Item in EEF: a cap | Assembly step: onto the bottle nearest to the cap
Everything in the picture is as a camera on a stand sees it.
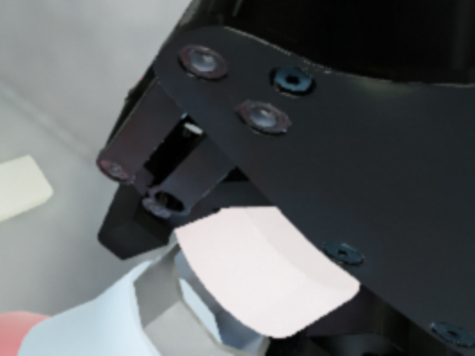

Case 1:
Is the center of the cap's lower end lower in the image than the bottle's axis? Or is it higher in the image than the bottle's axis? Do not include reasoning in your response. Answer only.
higher
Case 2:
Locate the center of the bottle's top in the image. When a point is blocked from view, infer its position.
[219, 293]
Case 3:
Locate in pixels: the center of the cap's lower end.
[234, 253]
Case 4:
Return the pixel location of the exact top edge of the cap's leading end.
[182, 185]
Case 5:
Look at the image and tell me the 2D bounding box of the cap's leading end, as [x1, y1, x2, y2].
[171, 184, 301, 338]
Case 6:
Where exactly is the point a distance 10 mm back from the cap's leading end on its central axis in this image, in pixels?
[268, 226]
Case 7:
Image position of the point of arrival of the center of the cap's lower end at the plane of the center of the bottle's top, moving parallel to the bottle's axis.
[206, 275]
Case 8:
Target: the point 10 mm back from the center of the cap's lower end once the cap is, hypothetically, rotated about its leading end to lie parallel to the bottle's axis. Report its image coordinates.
[268, 226]
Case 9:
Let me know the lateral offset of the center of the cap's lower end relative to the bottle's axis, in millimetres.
3.8 mm
